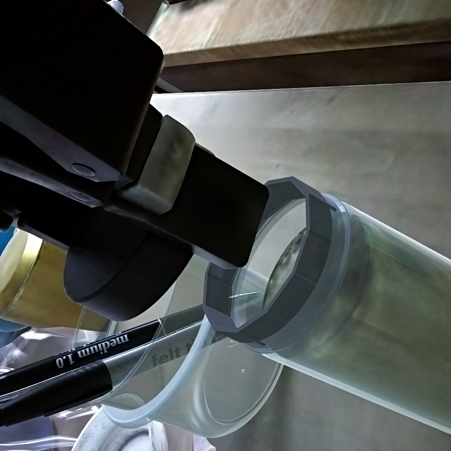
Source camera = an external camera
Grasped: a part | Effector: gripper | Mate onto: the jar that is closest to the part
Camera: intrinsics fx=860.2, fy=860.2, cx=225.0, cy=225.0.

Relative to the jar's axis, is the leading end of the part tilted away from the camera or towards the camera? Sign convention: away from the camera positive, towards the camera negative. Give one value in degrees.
-1.1
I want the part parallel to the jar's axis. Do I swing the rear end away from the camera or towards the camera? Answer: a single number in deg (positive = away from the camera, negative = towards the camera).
-1.1
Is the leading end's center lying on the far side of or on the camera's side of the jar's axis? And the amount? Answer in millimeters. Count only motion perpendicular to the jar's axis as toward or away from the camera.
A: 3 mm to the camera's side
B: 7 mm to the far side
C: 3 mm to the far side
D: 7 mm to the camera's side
B
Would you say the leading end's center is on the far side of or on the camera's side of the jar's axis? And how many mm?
far side, 7 mm
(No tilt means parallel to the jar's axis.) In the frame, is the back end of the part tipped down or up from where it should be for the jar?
up
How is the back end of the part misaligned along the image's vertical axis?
Tilted up
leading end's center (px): (159, 233)
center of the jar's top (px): (253, 252)
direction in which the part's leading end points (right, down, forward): [0.78, 0.46, 0.43]
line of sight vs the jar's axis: 60.9 degrees
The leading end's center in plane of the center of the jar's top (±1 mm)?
no
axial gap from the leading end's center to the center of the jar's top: 24 mm
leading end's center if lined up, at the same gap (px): (181, 215)
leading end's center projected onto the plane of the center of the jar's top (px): (230, 269)
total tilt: 2.7 degrees
